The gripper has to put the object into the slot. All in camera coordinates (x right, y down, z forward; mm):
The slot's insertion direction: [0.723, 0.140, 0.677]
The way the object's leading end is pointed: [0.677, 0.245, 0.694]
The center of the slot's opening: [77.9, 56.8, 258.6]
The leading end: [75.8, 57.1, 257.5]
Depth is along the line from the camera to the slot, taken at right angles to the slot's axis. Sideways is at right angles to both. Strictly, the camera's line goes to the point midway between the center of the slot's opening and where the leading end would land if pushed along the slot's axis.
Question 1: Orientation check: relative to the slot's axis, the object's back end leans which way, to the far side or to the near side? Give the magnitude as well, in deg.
4 deg to the near side

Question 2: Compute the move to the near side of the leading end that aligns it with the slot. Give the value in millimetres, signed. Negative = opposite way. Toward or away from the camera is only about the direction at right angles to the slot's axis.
+0.7

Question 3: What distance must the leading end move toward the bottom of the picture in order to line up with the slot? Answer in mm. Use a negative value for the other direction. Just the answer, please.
-0.5

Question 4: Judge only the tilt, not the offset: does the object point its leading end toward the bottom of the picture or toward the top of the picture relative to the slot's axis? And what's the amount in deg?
6 deg down
